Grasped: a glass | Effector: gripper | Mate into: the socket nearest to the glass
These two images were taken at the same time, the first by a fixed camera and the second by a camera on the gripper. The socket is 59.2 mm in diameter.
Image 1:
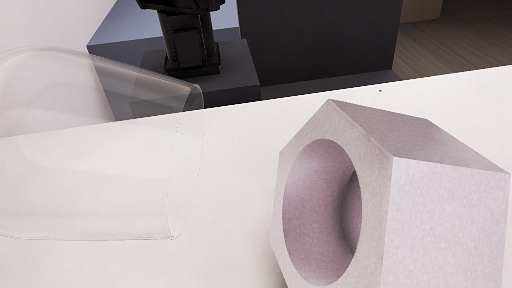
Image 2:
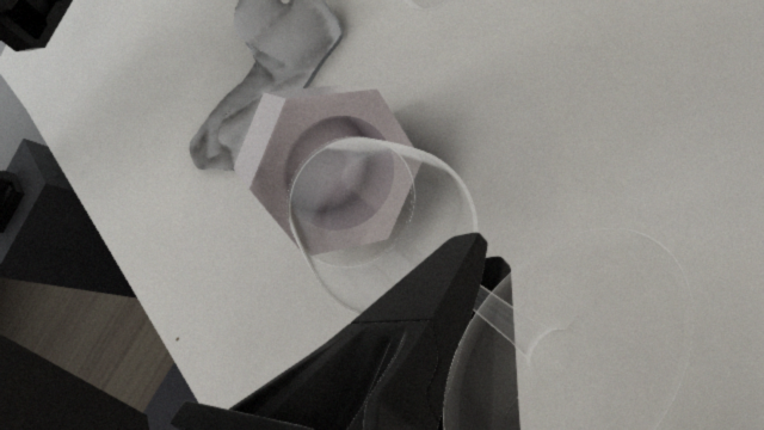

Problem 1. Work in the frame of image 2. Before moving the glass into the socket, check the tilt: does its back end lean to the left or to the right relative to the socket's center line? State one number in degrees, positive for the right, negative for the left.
-1.2

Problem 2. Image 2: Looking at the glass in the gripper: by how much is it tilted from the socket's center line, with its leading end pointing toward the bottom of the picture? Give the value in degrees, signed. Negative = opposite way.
-0.4
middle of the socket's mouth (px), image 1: (314, 209)
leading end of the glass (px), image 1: (183, 160)
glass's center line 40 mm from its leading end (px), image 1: (55, 143)
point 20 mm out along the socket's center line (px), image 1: (271, 206)
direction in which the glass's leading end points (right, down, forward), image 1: [0.92, 0.15, 0.36]
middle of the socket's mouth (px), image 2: (341, 174)
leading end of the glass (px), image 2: (352, 203)
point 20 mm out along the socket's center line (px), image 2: (354, 182)
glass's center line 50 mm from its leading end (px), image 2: (402, 241)
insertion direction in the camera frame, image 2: [-0.39, -0.26, 0.89]
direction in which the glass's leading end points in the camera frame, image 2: [-0.37, -0.27, 0.89]
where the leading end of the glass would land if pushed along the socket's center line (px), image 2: (314, 176)
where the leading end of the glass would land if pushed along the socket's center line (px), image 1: (320, 175)
